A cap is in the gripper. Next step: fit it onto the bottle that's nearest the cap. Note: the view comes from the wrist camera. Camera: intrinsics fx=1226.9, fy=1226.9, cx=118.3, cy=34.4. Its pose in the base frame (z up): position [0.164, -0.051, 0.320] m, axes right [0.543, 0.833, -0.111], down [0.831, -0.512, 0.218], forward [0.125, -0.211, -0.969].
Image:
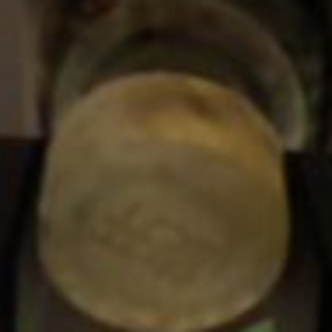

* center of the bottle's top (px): (166, 151)
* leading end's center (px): (164, 170)
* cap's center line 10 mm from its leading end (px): (166, 218)
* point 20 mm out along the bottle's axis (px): (153, 205)
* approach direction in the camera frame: [0.11, -0.22, 0.97]
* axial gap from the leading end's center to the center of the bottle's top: 6.6 mm
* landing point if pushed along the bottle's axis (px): (168, 154)
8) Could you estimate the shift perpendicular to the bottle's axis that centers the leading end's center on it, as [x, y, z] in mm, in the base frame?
[-0.5, 0.0, 0.0]
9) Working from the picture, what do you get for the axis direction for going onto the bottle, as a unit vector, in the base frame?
[0.00, 0.00, -1.00]
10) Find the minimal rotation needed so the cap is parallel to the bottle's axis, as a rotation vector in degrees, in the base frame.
[-4, -16, 0]
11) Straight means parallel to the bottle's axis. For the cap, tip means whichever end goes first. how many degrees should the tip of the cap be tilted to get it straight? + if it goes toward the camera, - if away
-14°
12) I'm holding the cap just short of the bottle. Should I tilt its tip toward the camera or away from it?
Away from the camera.
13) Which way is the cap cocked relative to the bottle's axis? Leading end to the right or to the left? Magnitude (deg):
left, 9°
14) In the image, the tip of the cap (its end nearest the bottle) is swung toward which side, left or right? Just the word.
left
